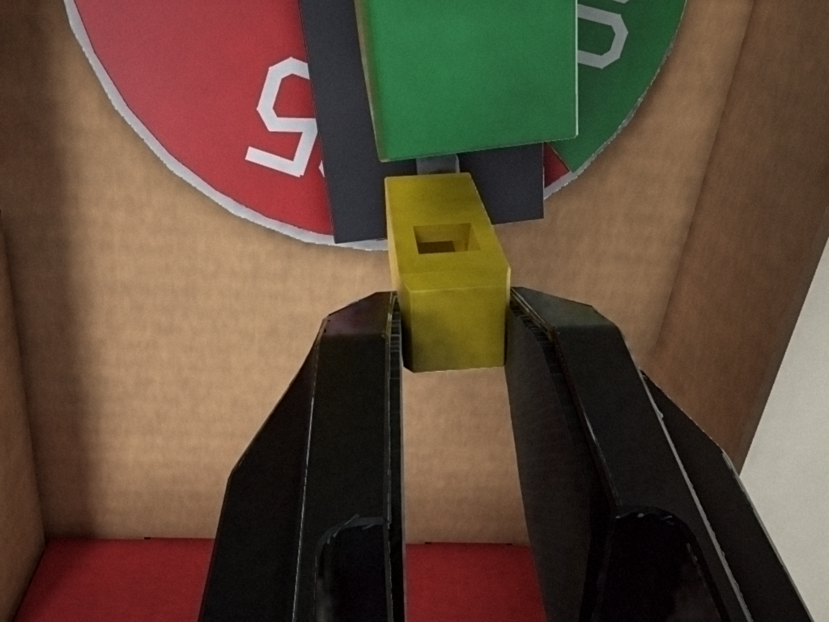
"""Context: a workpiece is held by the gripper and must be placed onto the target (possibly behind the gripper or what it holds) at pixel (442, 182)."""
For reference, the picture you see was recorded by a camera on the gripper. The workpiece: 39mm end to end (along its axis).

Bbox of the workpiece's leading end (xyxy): [384, 171, 469, 254]
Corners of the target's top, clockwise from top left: (423, 168), (458, 164), (460, 197), (426, 201)
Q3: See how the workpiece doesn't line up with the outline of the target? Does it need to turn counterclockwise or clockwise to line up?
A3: counterclockwise
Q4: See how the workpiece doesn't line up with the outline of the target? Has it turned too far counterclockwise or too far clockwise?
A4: clockwise
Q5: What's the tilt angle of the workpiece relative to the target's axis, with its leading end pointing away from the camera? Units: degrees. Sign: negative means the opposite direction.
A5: -1
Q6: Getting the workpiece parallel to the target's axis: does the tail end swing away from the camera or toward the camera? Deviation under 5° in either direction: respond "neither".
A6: neither
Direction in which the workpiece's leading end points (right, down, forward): [-0.08, -0.48, 0.87]
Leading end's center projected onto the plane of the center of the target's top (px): (426, 209)
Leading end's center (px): (428, 214)
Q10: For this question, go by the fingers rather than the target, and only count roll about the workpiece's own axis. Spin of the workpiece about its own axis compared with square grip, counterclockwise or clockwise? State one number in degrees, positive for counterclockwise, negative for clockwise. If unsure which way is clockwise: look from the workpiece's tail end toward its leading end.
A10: +1
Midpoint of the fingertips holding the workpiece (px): (448, 303)
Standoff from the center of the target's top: 2 mm
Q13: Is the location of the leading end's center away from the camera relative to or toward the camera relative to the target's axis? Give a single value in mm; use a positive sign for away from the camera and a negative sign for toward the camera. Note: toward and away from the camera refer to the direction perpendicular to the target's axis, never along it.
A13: +4
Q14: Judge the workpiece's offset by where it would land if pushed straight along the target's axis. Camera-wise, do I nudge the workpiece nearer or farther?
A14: nearer
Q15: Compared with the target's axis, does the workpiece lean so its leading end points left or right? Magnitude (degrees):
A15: Right, 1°
